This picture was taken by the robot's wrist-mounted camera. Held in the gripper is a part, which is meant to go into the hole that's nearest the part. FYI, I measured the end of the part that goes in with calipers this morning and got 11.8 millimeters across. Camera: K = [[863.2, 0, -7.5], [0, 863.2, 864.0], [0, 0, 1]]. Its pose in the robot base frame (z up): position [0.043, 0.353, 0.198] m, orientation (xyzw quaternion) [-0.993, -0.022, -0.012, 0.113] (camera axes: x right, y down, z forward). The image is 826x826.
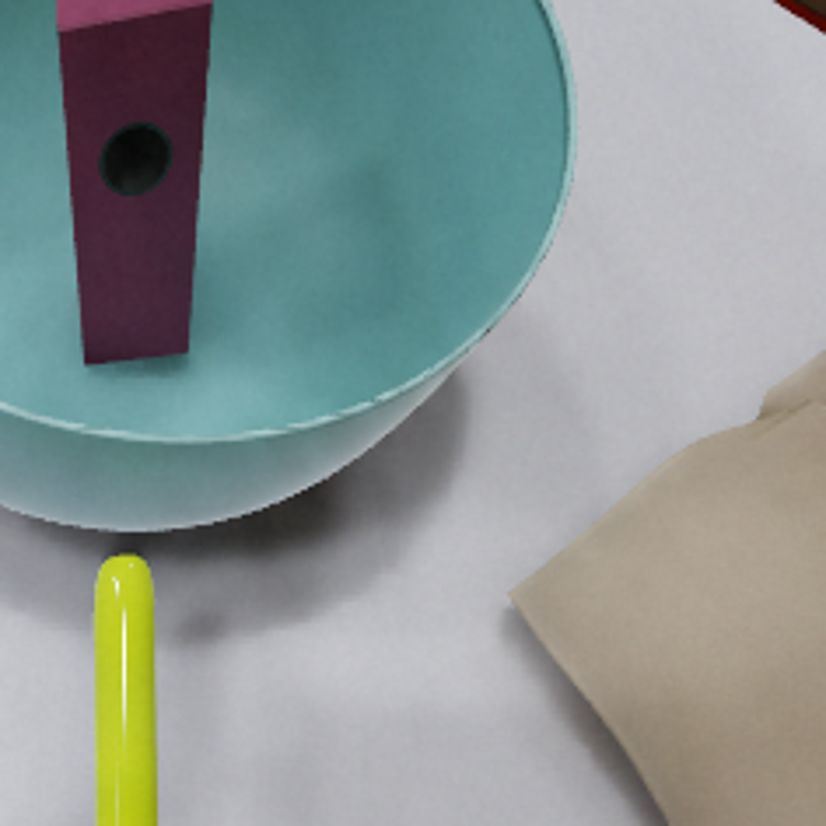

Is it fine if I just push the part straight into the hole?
Not yet. Swing the part's tail end 10.0 degrees towards the camera, pivoting on its leading end. Move the part 5.6 mm right and 7.8 mm towards the camera. Then slide it straight in.

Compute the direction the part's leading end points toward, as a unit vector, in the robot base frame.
[-0.05, 0.98, 0.18]

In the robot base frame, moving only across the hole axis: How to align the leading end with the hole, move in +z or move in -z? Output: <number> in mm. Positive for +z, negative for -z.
+8.8

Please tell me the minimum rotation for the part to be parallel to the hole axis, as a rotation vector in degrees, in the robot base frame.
[-10, 0, -1]

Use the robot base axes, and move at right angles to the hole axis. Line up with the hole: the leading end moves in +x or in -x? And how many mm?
+x, 3.8 mm

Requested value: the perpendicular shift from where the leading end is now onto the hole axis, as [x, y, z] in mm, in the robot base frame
[3.8, 0.2, 8.8]
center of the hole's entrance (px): (135, 160)
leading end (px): (123, 561)
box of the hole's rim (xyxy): [103, 127, 168, 191]
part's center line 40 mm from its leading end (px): (126, 766)
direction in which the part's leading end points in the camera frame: [-0.01, -1.00, 0.05]
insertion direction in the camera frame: [0.00, -0.97, 0.22]
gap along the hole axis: 87.2 mm
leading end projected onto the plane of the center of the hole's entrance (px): (110, 201)
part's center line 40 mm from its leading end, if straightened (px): (130, 756)
